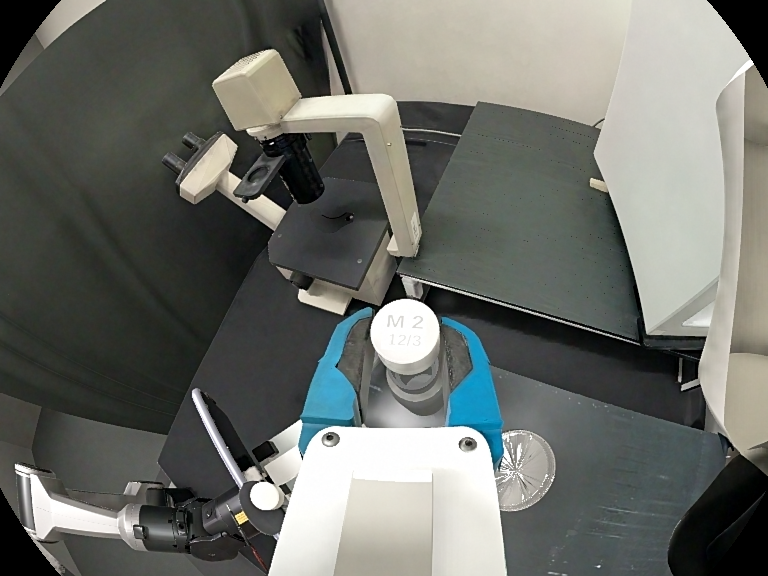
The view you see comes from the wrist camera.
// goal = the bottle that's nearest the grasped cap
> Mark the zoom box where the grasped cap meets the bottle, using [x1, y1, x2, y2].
[330, 270, 480, 420]
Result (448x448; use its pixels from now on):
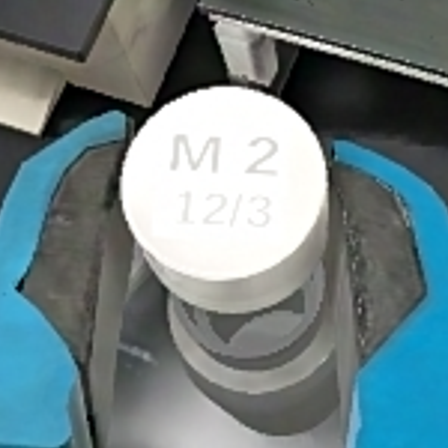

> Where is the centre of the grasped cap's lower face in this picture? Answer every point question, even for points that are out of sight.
(234, 220)

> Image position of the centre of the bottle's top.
(246, 281)

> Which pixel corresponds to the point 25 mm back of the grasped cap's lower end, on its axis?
(223, 182)

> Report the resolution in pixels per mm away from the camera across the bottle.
4.3

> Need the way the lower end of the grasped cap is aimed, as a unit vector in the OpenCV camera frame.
[0.17, 0.46, 0.87]

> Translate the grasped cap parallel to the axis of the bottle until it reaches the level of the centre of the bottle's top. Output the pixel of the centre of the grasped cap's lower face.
(239, 232)

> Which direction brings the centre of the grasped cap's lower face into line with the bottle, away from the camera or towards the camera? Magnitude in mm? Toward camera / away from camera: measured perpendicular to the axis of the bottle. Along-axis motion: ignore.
towards, 11.3 mm

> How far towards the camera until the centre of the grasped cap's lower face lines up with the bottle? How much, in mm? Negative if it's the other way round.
+11.3

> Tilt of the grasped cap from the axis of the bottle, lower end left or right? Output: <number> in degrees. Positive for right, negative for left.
-1
